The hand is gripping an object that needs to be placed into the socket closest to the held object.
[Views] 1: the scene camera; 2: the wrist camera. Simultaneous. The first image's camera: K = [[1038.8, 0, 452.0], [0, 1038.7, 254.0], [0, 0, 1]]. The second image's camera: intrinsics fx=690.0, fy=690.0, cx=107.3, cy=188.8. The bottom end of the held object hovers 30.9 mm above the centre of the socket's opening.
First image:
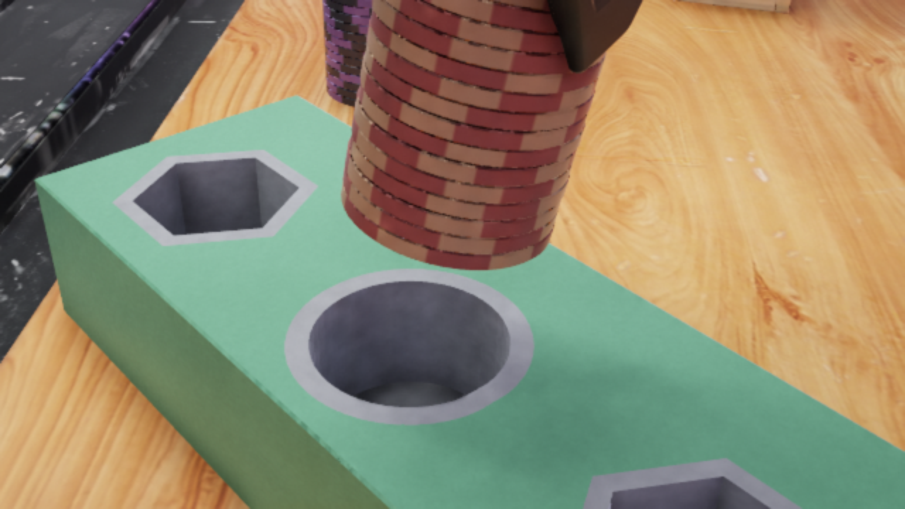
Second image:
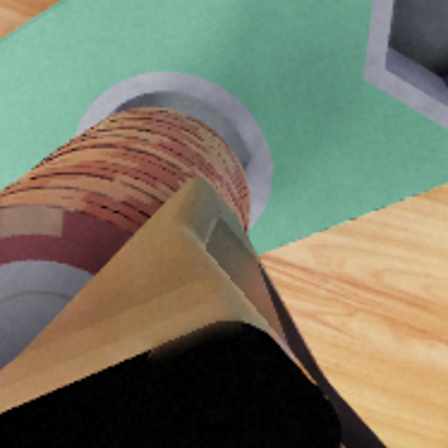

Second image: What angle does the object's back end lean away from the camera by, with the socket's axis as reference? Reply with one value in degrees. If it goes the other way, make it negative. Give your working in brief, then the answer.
If it were straight, the object would be seen about 29° from end-on
It's seen about 20° from end-on
Its back end leans 29 - 20 = 9° towards the camera, so its leading end points away from the camera
Answer: -9
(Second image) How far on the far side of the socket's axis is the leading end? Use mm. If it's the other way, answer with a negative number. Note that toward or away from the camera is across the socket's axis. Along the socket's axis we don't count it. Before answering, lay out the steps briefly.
The second image: leading end at (152,203), socket at (169,170)
The first image: leading end at (447,210), socket at (410,339)
Let g be the gap along the axis, d the offset away from the second image's camera, and s the offset to the right in the second image
s ≈ -0.5 mm
In the second image it looks 7.5 mm out along the axis: 0.44 g + 0.9 d = 7.5
In the first image it looks 23.7 mm out along the axis: 0.78 g + 0.12 d - 0.61 s = 23.7
Solving: g = 31.0 mm, d = -6.8 mm
Answer: -6.8
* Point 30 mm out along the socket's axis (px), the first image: (410,211)
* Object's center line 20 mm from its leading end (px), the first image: (469,112)
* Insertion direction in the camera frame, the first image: [-0.03, 0.83, 0.56]
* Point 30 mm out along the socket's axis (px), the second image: (144,228)
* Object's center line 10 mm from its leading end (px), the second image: (143,218)
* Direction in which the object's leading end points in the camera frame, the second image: [0.24, -0.27, 0.93]
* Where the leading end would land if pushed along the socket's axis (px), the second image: (177,146)
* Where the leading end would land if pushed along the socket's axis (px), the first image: (443,341)
